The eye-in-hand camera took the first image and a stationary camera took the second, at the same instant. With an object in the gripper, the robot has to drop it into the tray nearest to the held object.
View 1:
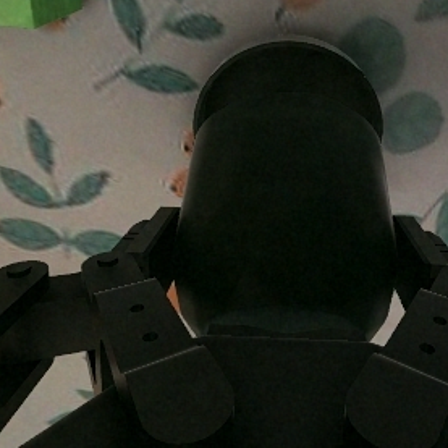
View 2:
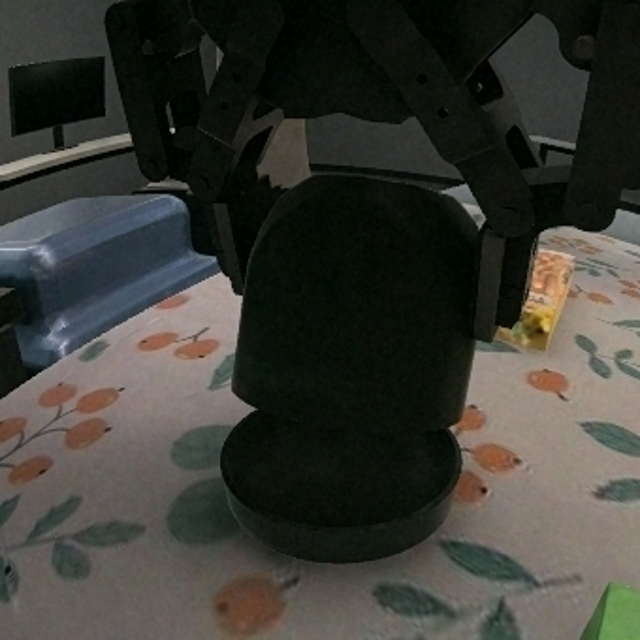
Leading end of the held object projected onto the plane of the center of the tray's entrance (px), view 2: [346, 441]
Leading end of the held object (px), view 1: [286, 166]
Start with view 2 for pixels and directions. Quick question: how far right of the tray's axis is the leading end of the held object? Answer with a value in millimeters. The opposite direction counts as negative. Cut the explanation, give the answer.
2
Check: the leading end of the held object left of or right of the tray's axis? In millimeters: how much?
Right, 2 mm
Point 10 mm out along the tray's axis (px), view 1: [287, 145]
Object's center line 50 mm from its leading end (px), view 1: [284, 283]
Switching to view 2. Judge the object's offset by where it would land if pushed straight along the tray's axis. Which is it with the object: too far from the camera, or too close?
Too far from the camera, 4 mm.
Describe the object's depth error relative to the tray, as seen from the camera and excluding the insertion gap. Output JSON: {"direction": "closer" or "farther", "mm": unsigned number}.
{"direction": "farther", "mm": 4}
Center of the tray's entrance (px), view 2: [341, 447]
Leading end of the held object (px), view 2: [348, 392]
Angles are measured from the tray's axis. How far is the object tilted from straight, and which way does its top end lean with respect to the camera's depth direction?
15 degrees, top end away from the camera
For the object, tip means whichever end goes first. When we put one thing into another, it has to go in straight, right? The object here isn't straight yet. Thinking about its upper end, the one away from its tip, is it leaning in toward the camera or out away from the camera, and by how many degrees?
Out away from the camera, 15 degrees.
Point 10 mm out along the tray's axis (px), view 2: [341, 423]
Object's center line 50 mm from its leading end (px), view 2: [373, 242]
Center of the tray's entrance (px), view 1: [287, 134]
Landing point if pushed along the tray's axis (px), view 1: [286, 143]
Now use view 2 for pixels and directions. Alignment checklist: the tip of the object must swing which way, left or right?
right
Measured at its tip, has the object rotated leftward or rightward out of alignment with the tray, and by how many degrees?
Leftward, 6°
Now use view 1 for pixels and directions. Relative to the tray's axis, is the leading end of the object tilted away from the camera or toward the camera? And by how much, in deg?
Toward, 16°
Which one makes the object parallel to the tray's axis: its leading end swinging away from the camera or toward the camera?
Away
